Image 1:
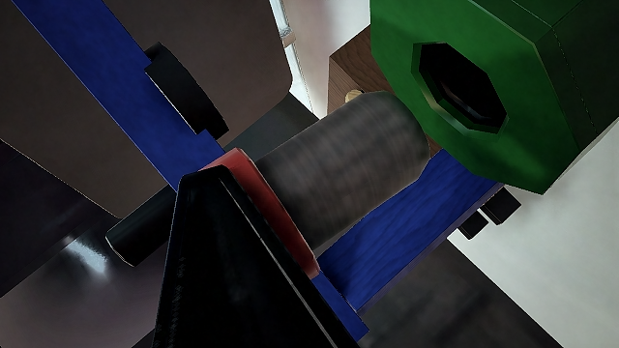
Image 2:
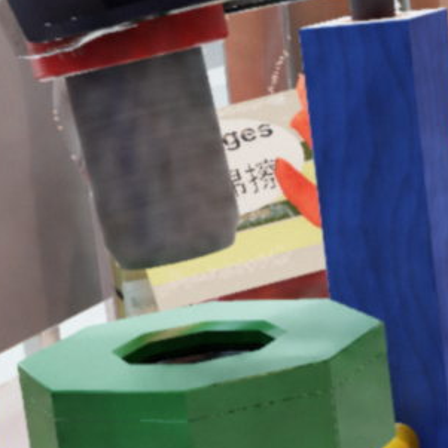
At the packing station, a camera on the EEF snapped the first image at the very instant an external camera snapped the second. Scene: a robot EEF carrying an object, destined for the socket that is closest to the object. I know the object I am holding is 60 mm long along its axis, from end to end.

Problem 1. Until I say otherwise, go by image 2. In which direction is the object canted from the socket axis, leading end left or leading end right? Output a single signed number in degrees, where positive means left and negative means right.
-6
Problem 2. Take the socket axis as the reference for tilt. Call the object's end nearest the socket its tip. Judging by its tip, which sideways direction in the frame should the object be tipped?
Left
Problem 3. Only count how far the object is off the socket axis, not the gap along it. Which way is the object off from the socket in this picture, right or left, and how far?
Left, 1.5 mm
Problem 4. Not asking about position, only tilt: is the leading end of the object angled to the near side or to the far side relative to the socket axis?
Near side
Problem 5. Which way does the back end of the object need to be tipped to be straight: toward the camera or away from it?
The back end needs to be tipped toward the camera.
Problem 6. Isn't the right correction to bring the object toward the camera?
Yes
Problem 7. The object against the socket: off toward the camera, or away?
away
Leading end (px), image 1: (403, 126)
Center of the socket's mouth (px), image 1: (455, 92)
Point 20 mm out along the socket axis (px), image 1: (397, 142)
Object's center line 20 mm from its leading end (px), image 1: (336, 171)
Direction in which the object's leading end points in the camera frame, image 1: [0.83, -0.55, 0.13]
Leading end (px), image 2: (178, 256)
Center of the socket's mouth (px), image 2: (198, 343)
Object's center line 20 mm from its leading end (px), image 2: (153, 148)
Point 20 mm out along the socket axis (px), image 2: (184, 235)
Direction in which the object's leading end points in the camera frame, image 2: [0.22, 0.97, 0.11]
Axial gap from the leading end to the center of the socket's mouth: 16.1 mm
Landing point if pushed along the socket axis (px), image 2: (189, 342)
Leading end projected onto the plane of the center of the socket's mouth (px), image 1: (449, 87)
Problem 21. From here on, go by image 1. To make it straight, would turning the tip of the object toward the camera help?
No
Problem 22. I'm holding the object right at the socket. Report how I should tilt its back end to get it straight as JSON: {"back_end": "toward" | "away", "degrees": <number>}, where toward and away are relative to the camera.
{"back_end": "toward", "degrees": 2}
